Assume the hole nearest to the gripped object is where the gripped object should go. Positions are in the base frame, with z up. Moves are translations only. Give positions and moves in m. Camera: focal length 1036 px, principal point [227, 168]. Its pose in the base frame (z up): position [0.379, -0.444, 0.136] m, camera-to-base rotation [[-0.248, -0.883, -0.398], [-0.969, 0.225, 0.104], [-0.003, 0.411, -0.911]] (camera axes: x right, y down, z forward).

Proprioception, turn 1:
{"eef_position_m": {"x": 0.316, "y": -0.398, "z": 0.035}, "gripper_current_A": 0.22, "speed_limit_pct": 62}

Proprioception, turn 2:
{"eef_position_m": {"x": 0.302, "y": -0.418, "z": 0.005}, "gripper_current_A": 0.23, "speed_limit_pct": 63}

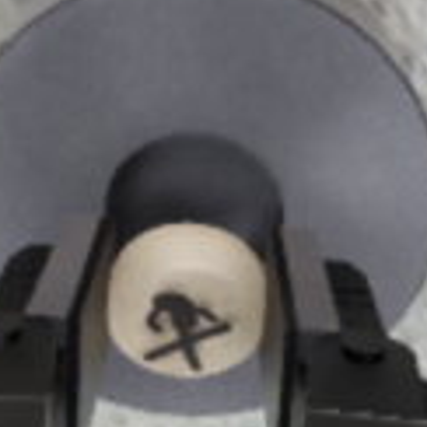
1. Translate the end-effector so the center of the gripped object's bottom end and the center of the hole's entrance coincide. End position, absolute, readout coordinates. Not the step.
{"x": 0.306, "y": -0.420, "z": -0.007}
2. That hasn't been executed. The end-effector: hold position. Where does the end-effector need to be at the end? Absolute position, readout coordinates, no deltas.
{"x": 0.302, "y": -0.418, "z": 0.005}
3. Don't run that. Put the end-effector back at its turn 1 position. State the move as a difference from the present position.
{"x": 0.014, "y": 0.020, "z": 0.030}
